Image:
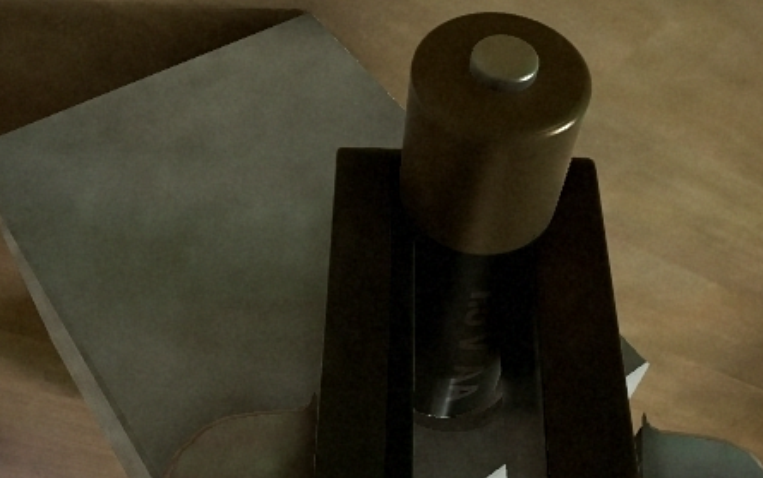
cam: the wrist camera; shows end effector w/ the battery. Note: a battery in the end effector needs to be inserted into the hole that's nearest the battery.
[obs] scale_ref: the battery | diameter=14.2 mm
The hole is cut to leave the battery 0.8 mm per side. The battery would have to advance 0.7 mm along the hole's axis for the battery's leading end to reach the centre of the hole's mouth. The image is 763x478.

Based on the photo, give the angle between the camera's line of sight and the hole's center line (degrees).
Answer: 29
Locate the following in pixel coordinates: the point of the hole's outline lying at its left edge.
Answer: [385, 342]
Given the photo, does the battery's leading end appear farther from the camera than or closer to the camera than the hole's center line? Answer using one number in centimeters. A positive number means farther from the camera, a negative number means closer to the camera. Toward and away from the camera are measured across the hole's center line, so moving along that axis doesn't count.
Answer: -0.2
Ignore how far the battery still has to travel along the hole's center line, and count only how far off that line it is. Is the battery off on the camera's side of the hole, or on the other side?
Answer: the camera's side
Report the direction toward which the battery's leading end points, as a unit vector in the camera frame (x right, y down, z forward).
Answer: [-0.08, 0.61, 0.79]
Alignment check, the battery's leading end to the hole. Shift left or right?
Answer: Right
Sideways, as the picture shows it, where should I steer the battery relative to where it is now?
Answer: Further right
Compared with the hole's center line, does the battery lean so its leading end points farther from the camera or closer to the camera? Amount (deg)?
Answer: 1° farther
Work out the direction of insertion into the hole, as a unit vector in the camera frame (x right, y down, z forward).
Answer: [-0.08, 0.62, 0.78]
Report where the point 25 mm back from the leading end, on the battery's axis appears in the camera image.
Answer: [465, 247]
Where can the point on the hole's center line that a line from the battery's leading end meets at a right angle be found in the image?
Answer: [449, 354]
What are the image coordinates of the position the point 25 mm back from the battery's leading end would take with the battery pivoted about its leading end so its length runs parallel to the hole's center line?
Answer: [465, 244]
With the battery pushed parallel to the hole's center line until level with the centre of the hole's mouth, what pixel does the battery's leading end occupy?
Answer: [439, 369]
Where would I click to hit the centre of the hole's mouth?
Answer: [448, 357]
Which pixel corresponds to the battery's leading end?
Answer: [439, 366]
